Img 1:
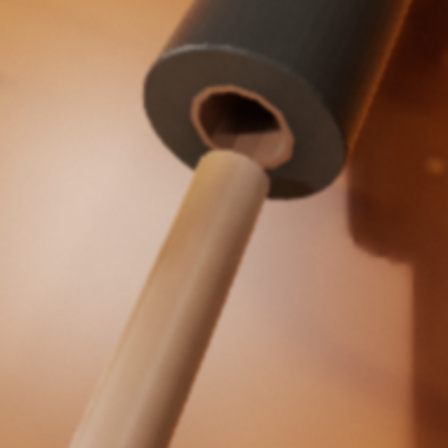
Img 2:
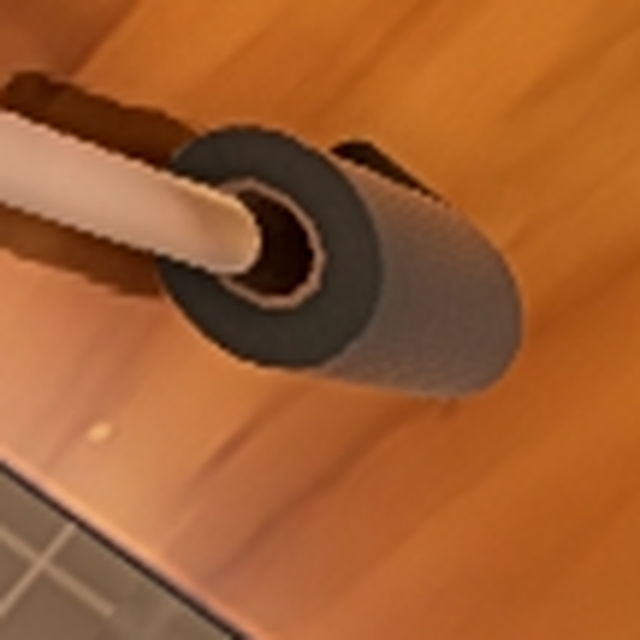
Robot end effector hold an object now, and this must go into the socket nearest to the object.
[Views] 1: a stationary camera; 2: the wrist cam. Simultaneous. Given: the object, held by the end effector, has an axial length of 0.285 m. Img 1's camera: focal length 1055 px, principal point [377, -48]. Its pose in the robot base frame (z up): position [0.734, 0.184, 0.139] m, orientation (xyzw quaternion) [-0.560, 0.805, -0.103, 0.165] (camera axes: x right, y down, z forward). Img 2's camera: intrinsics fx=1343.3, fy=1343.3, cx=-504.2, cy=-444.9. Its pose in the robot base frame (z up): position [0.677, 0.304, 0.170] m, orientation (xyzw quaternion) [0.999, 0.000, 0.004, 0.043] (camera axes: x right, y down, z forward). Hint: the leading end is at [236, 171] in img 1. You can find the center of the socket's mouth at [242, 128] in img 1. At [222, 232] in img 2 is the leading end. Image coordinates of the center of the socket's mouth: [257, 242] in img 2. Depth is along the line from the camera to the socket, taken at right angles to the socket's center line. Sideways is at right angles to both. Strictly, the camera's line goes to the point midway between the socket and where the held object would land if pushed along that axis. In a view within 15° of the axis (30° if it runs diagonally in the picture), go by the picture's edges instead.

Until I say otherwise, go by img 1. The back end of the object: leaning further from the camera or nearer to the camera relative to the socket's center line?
Further
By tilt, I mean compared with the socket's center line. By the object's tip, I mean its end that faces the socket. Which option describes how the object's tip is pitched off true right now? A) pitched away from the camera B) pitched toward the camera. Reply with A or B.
B
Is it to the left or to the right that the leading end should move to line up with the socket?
Left
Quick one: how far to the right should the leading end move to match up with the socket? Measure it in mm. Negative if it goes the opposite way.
-1.7
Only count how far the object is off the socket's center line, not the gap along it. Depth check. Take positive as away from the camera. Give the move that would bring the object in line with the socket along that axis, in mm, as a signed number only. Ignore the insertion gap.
-1.2
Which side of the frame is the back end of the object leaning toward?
Right
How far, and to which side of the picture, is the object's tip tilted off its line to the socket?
3° to the left
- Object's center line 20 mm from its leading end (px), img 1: [168, 326]
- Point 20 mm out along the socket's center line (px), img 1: [170, 267]
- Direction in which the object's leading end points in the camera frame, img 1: [0.26, -0.66, 0.71]
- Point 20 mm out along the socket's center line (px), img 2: [185, 218]
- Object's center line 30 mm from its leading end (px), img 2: [88, 188]
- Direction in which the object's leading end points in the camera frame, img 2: [0.76, 0.41, 0.51]
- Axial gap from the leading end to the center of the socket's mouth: 4.8 mm
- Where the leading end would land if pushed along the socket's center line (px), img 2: [239, 237]
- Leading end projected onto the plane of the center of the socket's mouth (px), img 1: [251, 140]
